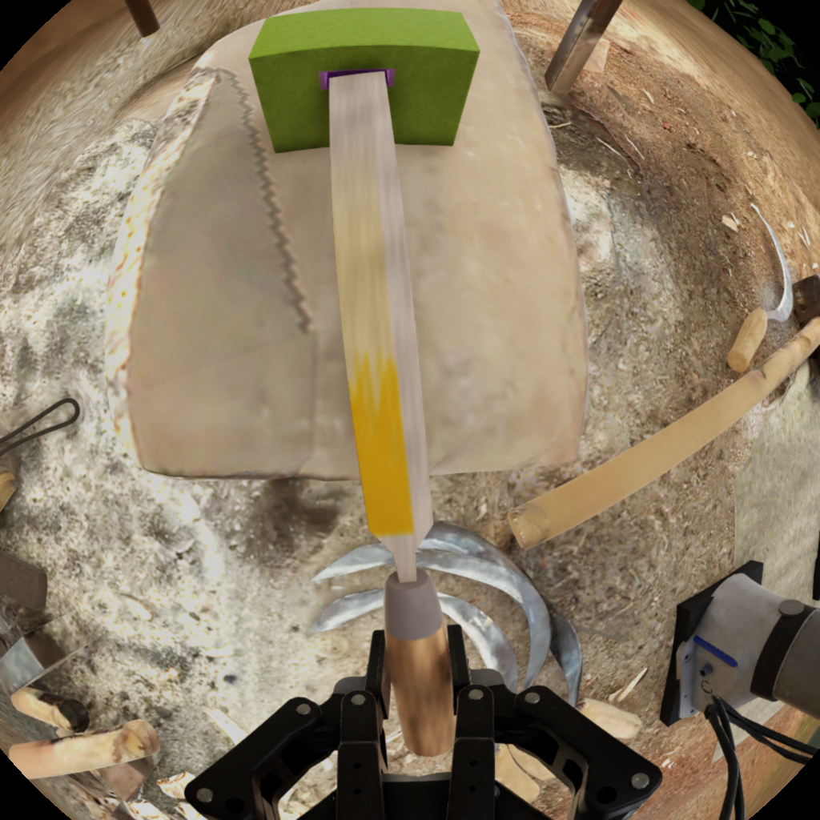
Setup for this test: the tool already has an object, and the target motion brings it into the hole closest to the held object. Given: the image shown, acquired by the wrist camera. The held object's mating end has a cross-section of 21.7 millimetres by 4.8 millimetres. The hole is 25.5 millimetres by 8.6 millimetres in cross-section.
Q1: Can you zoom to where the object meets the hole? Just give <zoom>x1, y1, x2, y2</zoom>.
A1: <zoom>220, 0, 470, 250</zoom>
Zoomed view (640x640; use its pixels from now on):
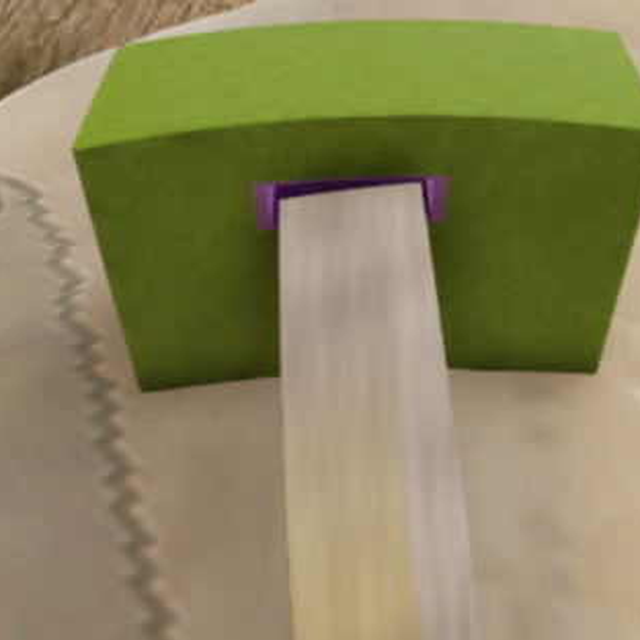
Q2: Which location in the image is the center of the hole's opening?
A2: (350, 201)
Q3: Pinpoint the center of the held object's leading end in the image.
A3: (350, 198)
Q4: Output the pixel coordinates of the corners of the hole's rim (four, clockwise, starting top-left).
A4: (266, 186), (434, 178), (431, 219), (270, 226)
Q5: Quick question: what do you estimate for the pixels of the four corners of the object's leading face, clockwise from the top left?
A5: (278, 198), (420, 181), (422, 200), (283, 217)
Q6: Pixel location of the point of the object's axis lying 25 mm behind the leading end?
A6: (359, 314)
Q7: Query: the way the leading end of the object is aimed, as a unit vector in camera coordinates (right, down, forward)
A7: [-0.10, -0.99, -0.14]
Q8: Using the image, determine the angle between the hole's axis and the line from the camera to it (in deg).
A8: 32
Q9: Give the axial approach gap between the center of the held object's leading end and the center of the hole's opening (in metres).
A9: 0.0055
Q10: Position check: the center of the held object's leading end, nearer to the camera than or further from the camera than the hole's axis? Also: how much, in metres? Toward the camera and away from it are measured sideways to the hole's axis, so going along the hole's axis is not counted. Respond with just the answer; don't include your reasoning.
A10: 0.0041 m nearer
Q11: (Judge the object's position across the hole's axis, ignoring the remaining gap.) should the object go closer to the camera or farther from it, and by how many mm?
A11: farther from the camera, 4.1 mm
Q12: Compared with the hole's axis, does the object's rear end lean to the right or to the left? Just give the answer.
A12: right
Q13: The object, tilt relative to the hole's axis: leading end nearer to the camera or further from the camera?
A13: nearer
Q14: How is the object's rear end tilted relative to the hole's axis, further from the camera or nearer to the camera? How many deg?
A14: 13° further
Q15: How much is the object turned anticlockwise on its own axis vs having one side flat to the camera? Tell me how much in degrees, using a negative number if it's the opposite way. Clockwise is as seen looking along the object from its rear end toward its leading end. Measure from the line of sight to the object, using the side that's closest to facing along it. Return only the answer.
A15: 3
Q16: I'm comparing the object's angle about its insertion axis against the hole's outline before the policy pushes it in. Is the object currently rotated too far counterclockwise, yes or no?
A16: Yes.
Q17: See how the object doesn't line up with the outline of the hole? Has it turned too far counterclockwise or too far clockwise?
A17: counterclockwise
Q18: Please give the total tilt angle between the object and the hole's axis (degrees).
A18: 14
